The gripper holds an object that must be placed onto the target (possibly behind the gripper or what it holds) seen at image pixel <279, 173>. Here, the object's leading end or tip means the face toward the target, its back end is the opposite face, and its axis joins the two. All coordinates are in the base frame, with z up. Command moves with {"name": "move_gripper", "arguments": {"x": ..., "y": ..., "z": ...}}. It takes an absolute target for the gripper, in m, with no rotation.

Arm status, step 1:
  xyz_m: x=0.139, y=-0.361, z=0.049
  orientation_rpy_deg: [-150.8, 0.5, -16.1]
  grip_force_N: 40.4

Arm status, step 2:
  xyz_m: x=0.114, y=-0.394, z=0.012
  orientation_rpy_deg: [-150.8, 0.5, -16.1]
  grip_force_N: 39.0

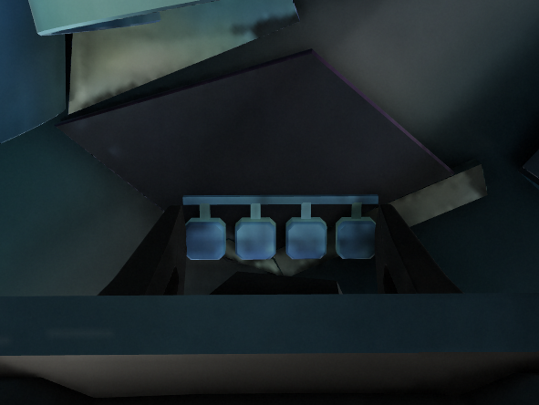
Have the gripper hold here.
{"name": "move_gripper", "arguments": {"x": 0.114, "y": -0.394, "z": 0.012}}
